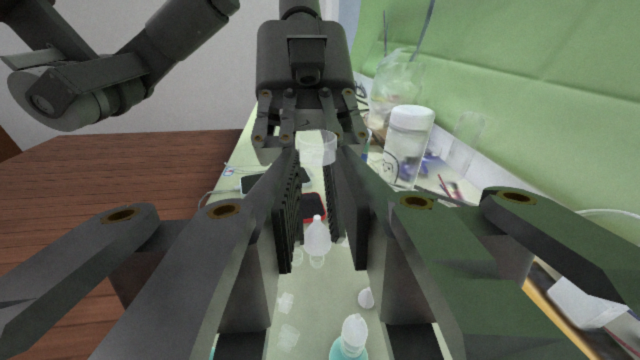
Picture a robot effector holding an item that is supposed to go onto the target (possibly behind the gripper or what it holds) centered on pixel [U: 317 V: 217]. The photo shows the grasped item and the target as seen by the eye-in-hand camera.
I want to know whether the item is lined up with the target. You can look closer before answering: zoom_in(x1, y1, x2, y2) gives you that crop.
zoom_in(250, 110, 390, 250)
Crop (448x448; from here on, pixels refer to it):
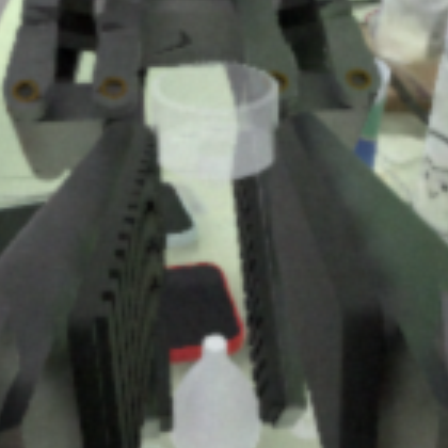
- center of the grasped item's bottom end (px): x=215, y=180
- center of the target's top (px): x=215, y=342
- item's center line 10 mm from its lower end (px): x=214, y=125
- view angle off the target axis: 46°
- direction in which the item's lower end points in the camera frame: [0.00, 0.82, 0.57]
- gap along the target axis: 38.0 mm
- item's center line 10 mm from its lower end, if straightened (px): x=215, y=125
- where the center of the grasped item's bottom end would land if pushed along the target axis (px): x=215, y=348
